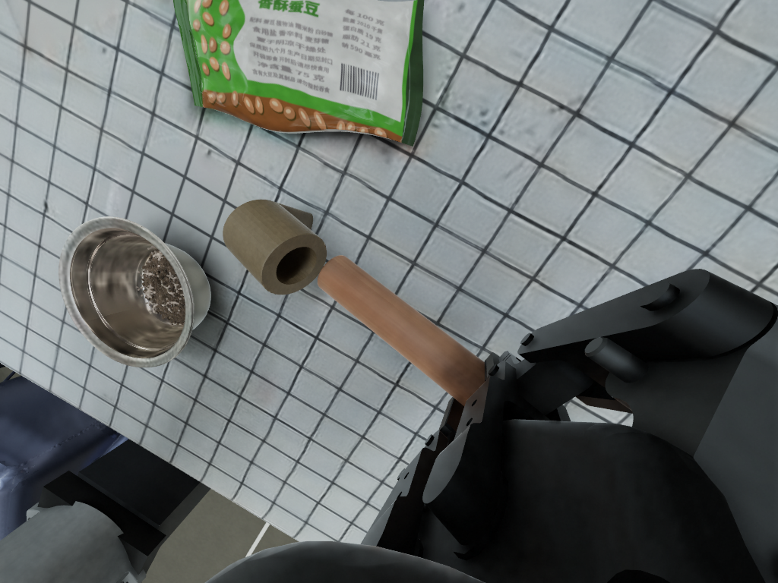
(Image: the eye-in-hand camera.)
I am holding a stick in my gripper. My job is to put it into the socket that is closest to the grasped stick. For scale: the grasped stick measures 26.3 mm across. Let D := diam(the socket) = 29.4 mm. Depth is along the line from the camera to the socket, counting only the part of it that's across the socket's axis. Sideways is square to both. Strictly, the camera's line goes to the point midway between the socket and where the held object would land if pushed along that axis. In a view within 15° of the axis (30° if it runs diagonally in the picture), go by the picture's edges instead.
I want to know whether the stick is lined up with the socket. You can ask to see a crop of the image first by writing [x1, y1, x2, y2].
[210, 180, 450, 420]
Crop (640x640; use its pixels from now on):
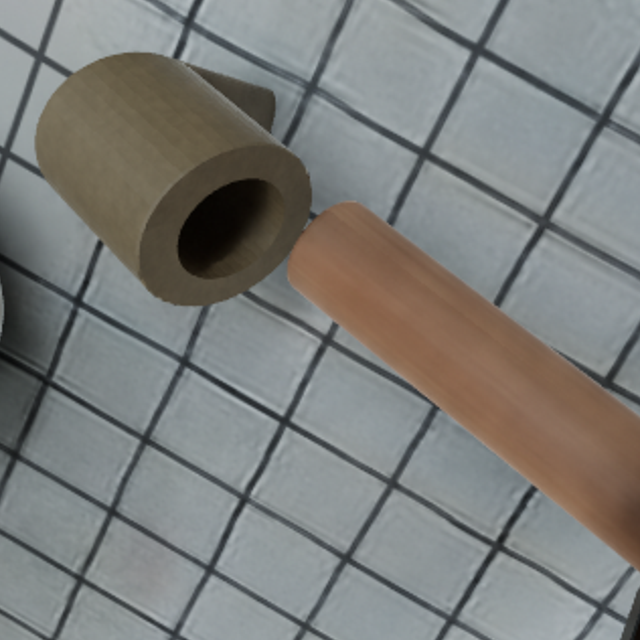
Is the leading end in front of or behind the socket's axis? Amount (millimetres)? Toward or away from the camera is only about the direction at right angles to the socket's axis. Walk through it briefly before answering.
Leading end at (323, 241), socket at (234, 230)
Gap along the axis ≈ 17.8 mm
Pushed straight in, it lands at (278, 202)
Its miss has a component of 10.7 px away from the viewer
Scale that way ≈ 2.66 px/mm
Offset = 10.7 / 2.66 = 4.0 mm
Final answer: behind, 4.0 mm
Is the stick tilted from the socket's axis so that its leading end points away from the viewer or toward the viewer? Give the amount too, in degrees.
toward, 8°
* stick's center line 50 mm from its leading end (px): (482, 367)
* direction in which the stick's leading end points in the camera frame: [-0.78, -0.60, 0.19]
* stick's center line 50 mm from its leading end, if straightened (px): (472, 371)
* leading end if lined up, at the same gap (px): (280, 273)
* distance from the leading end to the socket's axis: 13.1 mm
